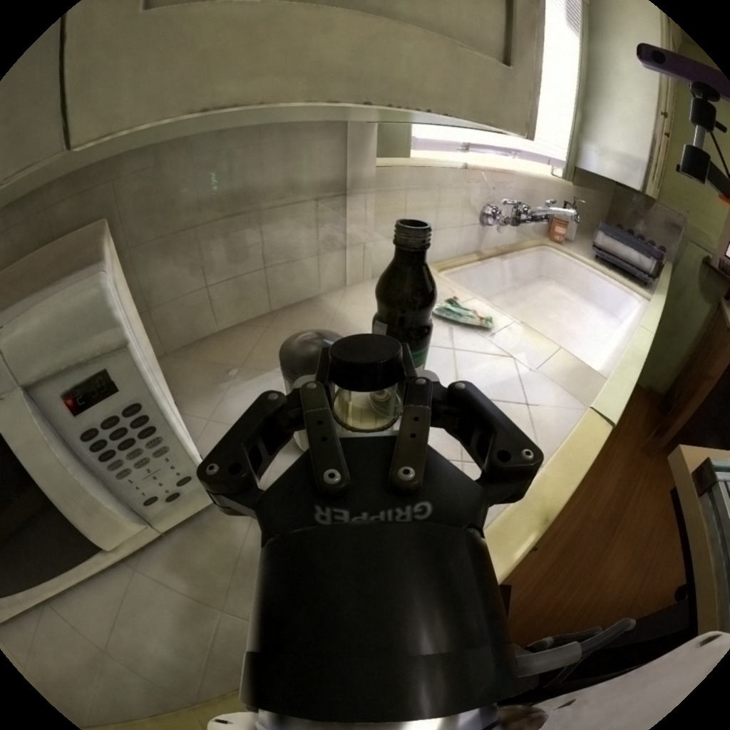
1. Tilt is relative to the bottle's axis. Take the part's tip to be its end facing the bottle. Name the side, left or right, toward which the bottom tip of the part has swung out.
right

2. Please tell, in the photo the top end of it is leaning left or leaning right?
left

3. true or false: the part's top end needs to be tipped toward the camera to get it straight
true

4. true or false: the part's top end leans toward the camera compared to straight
false
